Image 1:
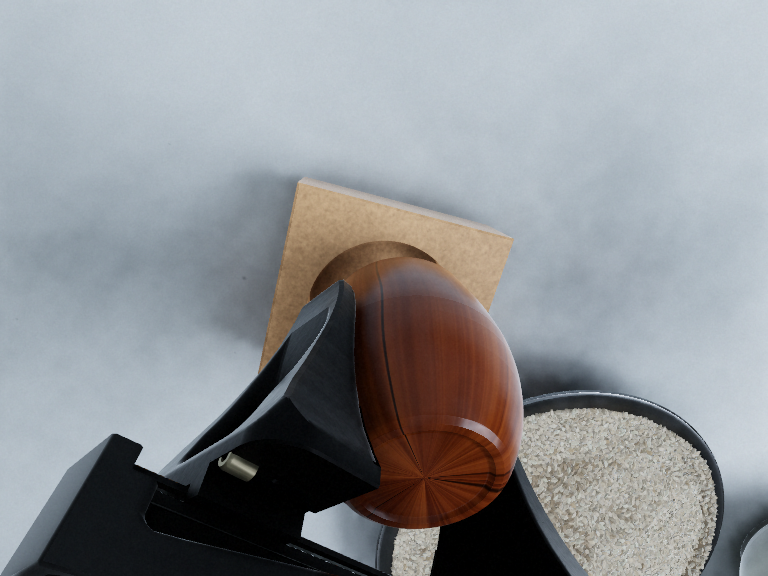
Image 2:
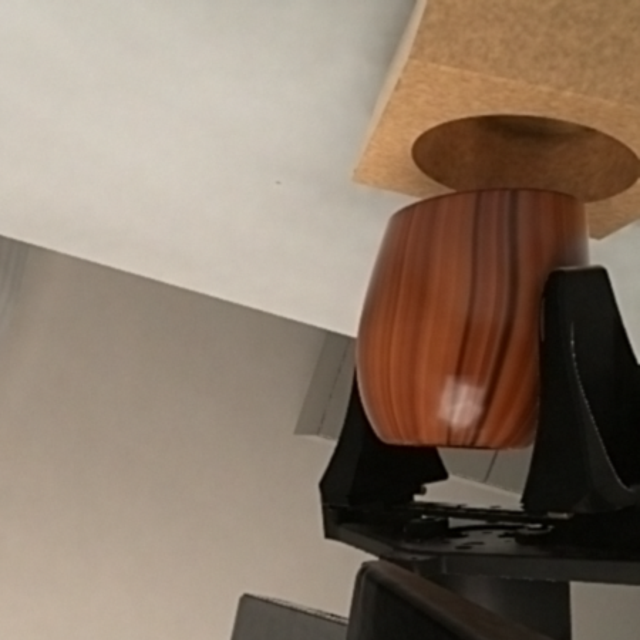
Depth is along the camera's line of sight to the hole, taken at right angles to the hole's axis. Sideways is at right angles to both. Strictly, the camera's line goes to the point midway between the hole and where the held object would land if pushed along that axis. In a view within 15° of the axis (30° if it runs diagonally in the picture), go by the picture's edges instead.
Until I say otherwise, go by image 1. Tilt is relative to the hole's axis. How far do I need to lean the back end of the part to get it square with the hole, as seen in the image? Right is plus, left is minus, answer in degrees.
6°
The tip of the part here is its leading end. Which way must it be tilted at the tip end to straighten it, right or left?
left
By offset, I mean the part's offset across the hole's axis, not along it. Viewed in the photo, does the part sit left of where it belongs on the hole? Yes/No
No
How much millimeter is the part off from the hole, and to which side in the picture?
7 mm to the right
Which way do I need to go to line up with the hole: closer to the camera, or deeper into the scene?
Deeper into the scene.
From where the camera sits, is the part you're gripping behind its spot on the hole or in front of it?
In front
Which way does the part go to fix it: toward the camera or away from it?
Away from the camera, 4 mm.
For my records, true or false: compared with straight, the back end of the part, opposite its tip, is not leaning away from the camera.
False
